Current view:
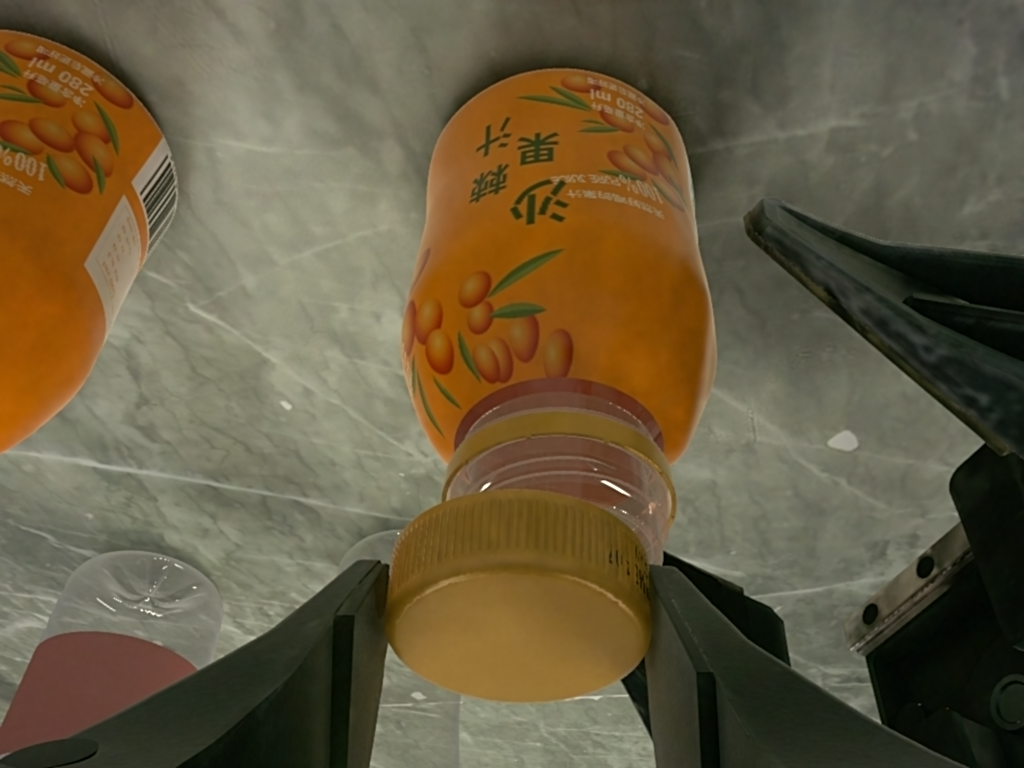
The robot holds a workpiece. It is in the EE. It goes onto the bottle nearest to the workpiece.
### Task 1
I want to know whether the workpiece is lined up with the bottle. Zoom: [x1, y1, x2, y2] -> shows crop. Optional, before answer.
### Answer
[350, 308, 810, 768]
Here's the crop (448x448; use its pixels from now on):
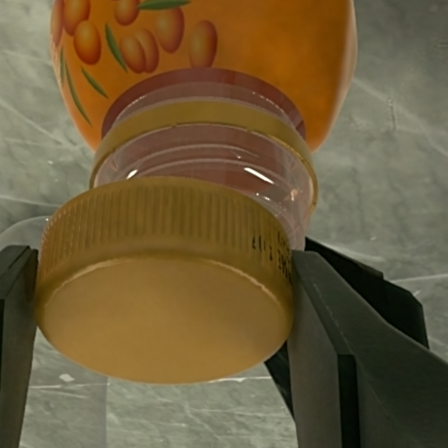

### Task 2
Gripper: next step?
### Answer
Move the workpiece 6 mm to the right and 4 mm away from the viewer. Then slide it straight on.
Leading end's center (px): (165, 255)
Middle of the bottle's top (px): (202, 246)
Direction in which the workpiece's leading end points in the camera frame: [0.04, -0.69, 0.72]
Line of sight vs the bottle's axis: 56°
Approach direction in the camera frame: [0.04, -0.71, 0.71]
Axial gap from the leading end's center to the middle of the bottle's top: 5 mm
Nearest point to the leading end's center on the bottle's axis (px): (202, 270)
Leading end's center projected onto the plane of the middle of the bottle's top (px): (166, 231)
